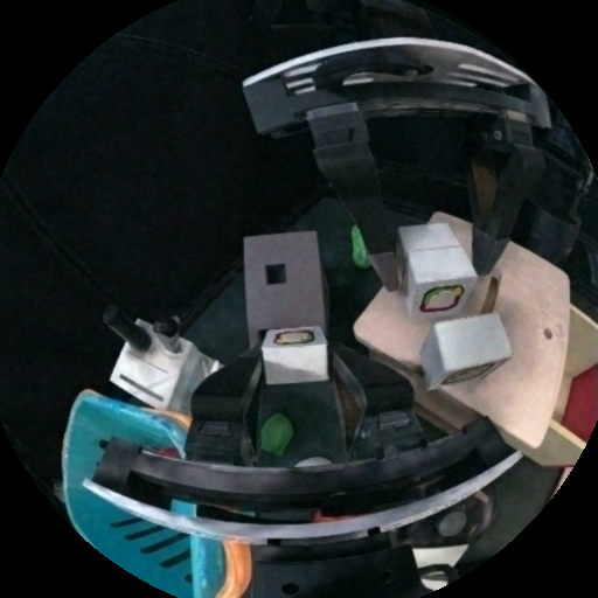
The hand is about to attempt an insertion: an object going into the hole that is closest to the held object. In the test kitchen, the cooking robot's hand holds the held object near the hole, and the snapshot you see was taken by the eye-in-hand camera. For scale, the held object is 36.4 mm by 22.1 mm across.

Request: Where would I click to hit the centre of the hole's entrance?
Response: (280, 342)

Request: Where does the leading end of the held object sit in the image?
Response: (295, 342)

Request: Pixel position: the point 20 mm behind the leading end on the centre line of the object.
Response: (295, 353)

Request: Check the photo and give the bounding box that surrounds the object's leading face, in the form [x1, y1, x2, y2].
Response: [268, 326, 321, 358]

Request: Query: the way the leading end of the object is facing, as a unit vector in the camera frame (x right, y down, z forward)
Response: [-0.03, -0.15, 0.99]

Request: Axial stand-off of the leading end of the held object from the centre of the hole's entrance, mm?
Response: Unclear when looking along the axis: probably 32 to 53 mm. A look from the side would help.

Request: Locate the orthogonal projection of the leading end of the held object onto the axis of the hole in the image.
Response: (276, 348)

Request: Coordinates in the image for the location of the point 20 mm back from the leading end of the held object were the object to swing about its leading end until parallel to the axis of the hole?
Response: (294, 346)

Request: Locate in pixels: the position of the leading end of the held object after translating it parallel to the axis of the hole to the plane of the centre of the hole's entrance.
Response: (295, 338)

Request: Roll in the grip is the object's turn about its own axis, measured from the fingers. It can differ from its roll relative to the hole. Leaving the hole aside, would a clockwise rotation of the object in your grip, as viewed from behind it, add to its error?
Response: No

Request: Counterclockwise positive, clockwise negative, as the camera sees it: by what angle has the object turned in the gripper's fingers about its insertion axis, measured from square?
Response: 3°

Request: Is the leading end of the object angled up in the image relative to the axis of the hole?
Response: yes

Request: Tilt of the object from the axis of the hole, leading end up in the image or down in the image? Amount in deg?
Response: 13 degrees up

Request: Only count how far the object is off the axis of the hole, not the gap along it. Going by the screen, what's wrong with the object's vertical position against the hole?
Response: It's high

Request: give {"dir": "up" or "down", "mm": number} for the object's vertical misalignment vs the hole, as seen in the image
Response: {"dir": "up", "mm": 3.9}

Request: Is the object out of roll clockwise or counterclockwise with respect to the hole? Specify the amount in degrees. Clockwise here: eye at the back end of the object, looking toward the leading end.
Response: 1 degree clockwise

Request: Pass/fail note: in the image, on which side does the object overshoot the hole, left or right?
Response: Right

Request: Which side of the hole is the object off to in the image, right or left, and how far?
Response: Right, 12.7 mm
